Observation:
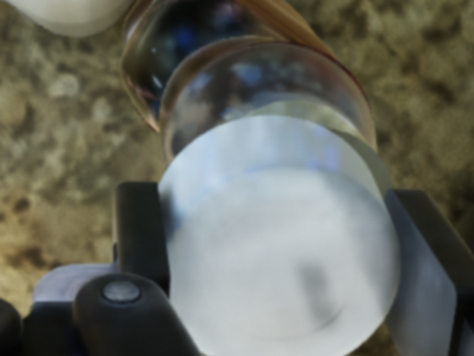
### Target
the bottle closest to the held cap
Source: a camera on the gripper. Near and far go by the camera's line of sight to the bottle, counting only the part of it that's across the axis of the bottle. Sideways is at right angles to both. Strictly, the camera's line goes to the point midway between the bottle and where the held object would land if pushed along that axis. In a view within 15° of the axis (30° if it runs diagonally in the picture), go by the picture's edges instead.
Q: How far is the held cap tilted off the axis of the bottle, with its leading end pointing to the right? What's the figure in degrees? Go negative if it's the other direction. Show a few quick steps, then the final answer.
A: Leading end at (265, 221)
10 mm back along its center line: (272, 248)
If it were straight, that would be at (276, 246)
The difference has a component of 4.6 px to the left
At about 5.9 px/mm, that's 4.6 / 5.9 = 0.8 mm
Its back end leans asin(0.8 / 10) = 5° that way, so its leading end points to the right
So: +5
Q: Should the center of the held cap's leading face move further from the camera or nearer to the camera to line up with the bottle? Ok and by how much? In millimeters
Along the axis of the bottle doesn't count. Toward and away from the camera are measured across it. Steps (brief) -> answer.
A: Leading end at (265, 221), bottle at (306, 211)
Gap along the axis ≈ 15.9 mm
Pushed straight on, it lands at (248, 186)
Its miss has a component of 48.0 px nearer to the camera
Scale that way ≈ 4.62 px/mm
Offset = 48.0 / 4.62 = 10.4 mm
So: further, 10.4 mm
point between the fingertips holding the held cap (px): (266, 232)
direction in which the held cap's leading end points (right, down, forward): [0.03, -0.31, 0.95]
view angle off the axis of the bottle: 28°
